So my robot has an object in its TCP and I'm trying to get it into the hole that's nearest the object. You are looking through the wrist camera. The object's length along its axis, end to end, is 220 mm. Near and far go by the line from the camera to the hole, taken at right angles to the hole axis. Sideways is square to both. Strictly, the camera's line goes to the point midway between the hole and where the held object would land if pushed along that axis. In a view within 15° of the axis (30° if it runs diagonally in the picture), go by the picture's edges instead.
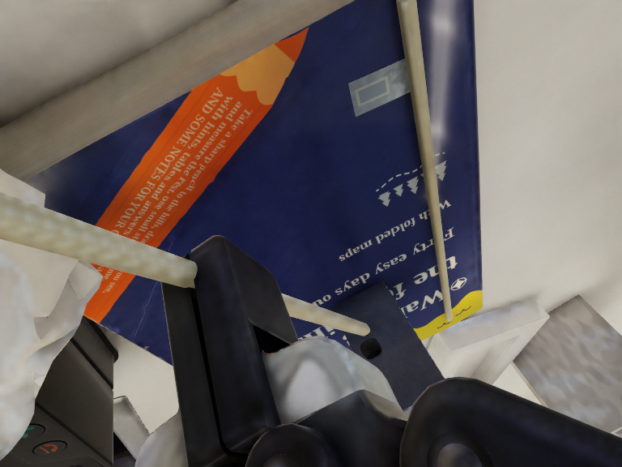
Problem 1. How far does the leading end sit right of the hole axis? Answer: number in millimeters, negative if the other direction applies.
+1.5
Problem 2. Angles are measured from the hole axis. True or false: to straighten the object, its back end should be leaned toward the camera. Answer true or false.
false
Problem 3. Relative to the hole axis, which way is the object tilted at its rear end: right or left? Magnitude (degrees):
10° left
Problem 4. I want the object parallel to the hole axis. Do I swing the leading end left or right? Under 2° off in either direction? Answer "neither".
left
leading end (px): (364, 329)
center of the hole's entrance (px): (370, 348)
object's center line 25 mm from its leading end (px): (349, 325)
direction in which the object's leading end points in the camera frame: [0.36, 0.29, 0.89]
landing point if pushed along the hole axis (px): (372, 346)
